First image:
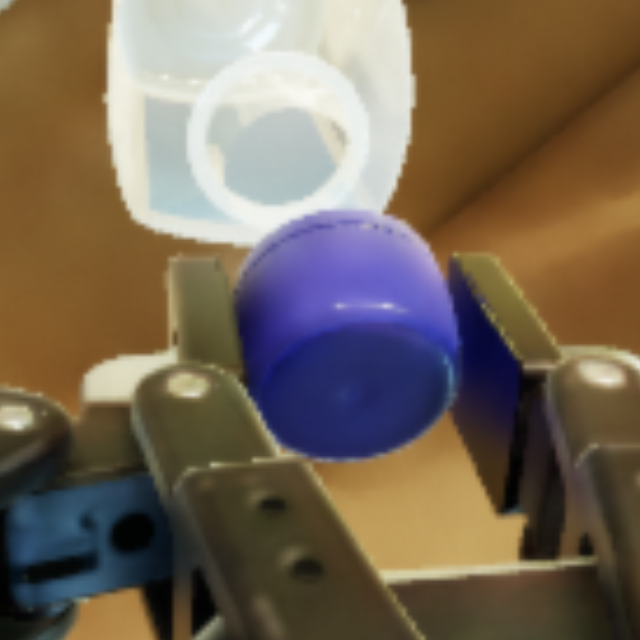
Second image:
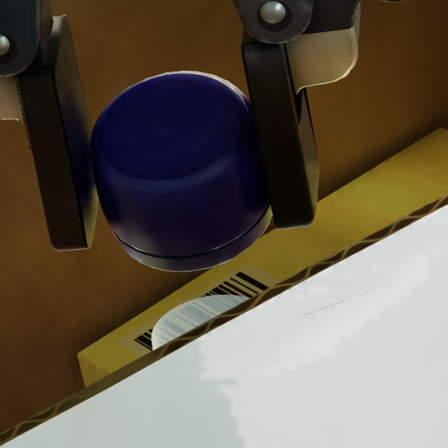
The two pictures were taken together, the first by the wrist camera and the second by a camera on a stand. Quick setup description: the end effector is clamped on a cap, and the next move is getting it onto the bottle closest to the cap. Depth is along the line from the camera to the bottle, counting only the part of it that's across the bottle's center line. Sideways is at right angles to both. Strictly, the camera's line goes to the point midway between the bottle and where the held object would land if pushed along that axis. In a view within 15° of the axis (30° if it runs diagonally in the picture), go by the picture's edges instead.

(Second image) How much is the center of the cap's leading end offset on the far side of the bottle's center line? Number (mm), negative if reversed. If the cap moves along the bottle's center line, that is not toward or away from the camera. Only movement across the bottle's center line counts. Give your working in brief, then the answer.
The second image: leading end at (194, 210), bottle at (211, 329)
The first image: leading end at (335, 289), bottle at (291, 173)
Let g be the gap along the axis, d the offset away from the second image's camera, and s the offset to the right in the second image
s ≈ 1.4 mm
In the second image it looks 21.5 mm out along the axis: 0.82 g + 0.57 d = 21.5
In the first image it looks 18.0 mm out along the axis: 0.34 g - 0.92 d + 0.2 s = 18.0
Solving: g = 31.5 mm, d = -7.6 mm
Final answer: -7.6
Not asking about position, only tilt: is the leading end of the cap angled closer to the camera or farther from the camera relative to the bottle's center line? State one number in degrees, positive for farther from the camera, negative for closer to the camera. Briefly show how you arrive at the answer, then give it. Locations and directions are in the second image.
Leading end at (194, 210)
20 mm back along its center line: (172, 134)
If it were straight, that would be at (175, 115)
The difference has a component of 14.6 px closer to the camera
At about 2.91 px/mm, that's 14.6 / 2.91 = 5.0 mm
Its rear end leans asin(5.0 / 20) = 14° that way, so its leading end points farther from the camera
Final answer: 14
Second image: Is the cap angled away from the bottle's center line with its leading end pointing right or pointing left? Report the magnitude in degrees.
3° right
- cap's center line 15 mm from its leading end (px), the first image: (348, 358)
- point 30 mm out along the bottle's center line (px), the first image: (317, 239)
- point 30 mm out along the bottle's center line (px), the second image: (183, 196)
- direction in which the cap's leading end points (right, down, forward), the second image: [0.20, 0.65, 0.73]
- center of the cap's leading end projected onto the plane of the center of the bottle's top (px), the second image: (222, 351)
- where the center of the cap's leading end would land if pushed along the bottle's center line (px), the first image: (305, 213)
